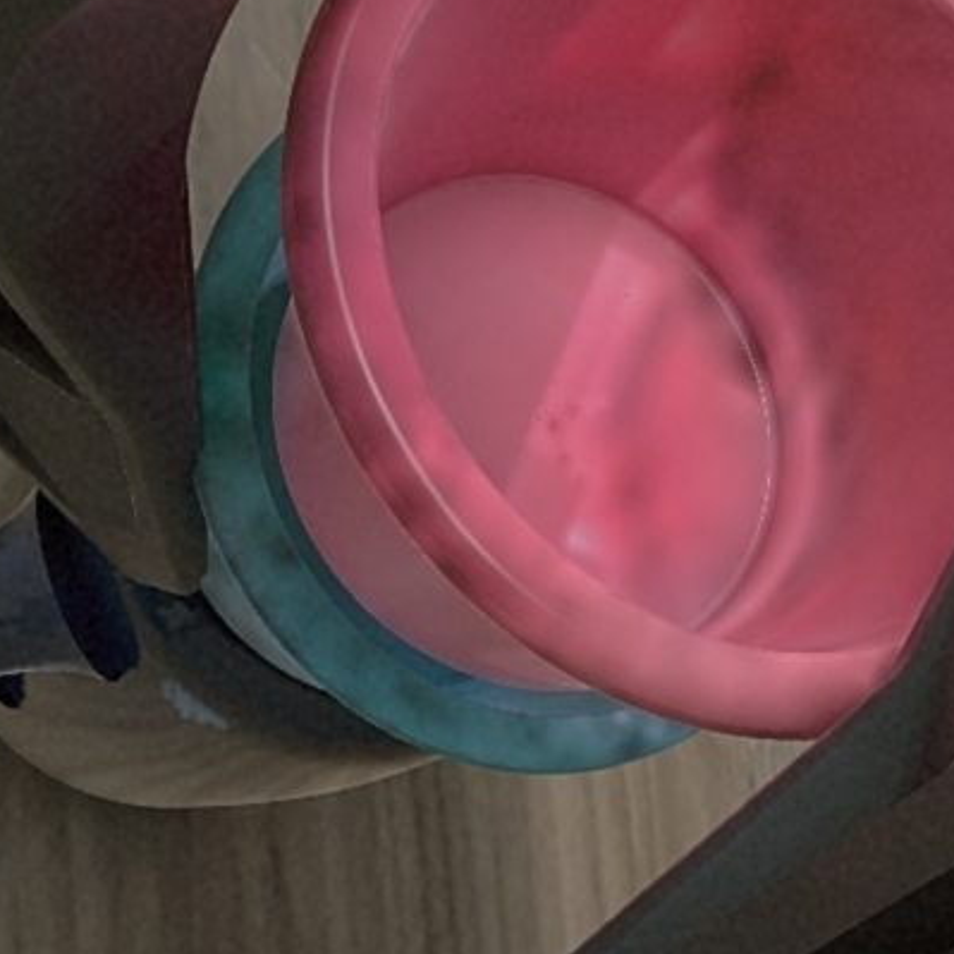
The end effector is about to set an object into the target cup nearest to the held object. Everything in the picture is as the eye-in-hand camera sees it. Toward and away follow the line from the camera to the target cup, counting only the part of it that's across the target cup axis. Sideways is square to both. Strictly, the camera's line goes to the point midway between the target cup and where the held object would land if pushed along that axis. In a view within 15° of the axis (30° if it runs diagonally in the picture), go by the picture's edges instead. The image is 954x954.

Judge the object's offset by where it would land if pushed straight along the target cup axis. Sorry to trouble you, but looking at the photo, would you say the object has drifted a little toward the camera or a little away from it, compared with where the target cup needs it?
toward
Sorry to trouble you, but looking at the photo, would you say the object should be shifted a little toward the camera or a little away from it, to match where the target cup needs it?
away
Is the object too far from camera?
No
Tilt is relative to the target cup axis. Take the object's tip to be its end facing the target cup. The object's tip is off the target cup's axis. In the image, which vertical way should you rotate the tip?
Up
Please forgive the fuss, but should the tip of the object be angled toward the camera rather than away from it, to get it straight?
Yes
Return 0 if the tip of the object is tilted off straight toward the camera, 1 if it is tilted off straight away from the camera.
1
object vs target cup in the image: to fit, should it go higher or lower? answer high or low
high
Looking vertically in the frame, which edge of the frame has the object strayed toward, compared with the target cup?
The bottom edge
